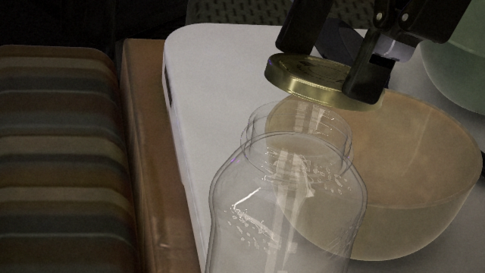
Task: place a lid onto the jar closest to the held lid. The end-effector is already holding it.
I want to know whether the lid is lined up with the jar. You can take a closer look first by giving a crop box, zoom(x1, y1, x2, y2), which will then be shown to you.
zoom(260, 0, 480, 220)
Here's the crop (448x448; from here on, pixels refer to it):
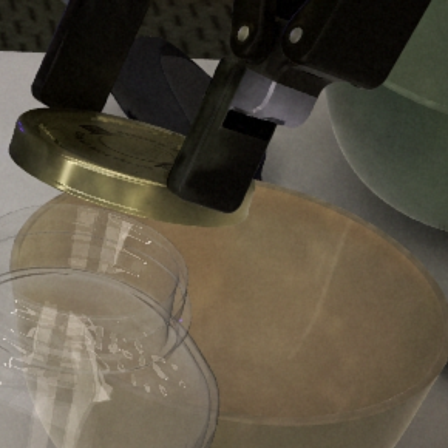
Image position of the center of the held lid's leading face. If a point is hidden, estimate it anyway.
(127, 182)
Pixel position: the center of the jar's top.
(83, 259)
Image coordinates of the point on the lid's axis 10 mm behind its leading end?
(137, 147)
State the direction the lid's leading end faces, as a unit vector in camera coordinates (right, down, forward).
[-0.25, 0.92, 0.29]
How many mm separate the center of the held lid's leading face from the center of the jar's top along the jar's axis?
15.5 mm
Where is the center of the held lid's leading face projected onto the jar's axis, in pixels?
(92, 210)
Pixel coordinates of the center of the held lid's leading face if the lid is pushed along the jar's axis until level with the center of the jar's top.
(118, 230)
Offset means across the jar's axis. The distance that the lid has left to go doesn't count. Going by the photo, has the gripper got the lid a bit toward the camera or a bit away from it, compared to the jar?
A bit away from the camera, 17.6 mm.
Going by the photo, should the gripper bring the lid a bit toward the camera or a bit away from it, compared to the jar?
A bit toward the camera, 17.6 mm.
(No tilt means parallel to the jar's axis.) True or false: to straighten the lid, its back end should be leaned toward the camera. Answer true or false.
true
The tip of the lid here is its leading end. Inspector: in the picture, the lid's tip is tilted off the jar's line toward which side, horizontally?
Left
